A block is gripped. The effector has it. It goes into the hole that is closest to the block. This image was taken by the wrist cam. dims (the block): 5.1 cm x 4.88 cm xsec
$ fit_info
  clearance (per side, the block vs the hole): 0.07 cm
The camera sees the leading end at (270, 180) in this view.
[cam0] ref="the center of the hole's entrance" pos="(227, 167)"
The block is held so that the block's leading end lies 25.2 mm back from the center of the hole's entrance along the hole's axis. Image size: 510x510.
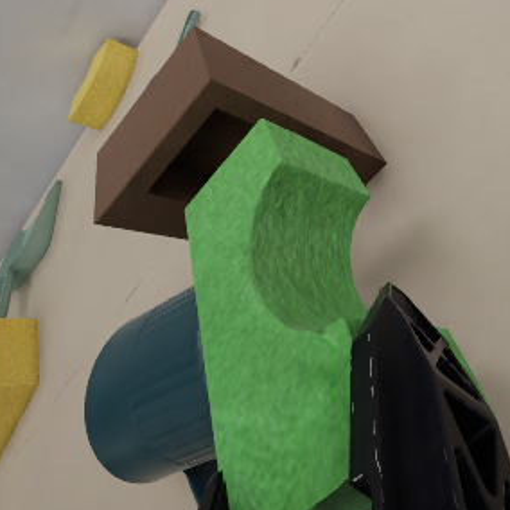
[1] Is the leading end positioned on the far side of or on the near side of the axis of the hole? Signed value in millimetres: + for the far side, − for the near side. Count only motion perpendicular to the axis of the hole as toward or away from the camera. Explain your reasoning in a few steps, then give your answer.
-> Leading end at (270, 180), hole at (227, 167)
Gap along the axis ≈ 25.2 mm
Pushed straight in, it lands at (255, 140)
Its miss has a component of 15.6 px to the near side
Scale that way ≈ 1.51 px/mm
Offset = 15.6 / 1.51 = 10.3 mm
Answer: -10.3
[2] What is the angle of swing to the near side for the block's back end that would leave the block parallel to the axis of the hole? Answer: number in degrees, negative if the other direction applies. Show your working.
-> If it were straight, the block would be seen about 51° from end-on
It's seen about 49° from end-on
Its back end leans 51 - 49 = 2° to the near side, so its leading end points to the far side
Answer: -2
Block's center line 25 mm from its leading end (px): (287, 229)
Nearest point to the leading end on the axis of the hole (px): (239, 209)
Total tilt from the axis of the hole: 2°
